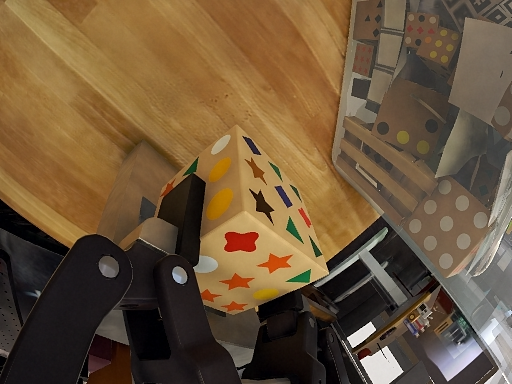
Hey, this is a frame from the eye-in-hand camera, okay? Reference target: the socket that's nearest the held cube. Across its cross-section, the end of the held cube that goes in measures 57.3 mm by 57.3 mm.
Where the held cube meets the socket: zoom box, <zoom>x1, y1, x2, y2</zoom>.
<zoom>20, 104, 300, 384</zoom>
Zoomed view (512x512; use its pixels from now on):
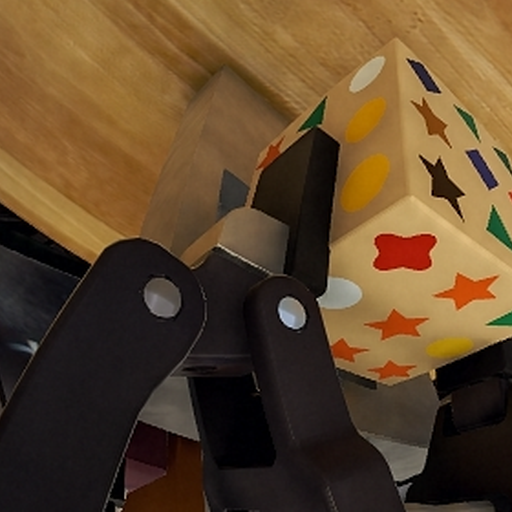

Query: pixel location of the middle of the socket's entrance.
(294,279)

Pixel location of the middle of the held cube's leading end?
(318,272)

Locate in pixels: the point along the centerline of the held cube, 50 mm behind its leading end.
(456,185)

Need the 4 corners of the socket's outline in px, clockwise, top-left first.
(224,167), (345,257), (379,392), (205,316)

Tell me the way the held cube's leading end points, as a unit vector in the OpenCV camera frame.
[-0.78, 0.53, 0.34]

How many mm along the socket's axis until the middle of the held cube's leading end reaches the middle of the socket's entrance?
10.4 mm

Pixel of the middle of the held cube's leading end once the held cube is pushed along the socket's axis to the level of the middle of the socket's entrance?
(294,290)

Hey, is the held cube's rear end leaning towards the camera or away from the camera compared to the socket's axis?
towards

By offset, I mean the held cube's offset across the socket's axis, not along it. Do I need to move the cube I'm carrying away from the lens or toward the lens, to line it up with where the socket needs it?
I need to move it away from the lens.

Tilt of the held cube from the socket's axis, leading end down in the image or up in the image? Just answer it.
up
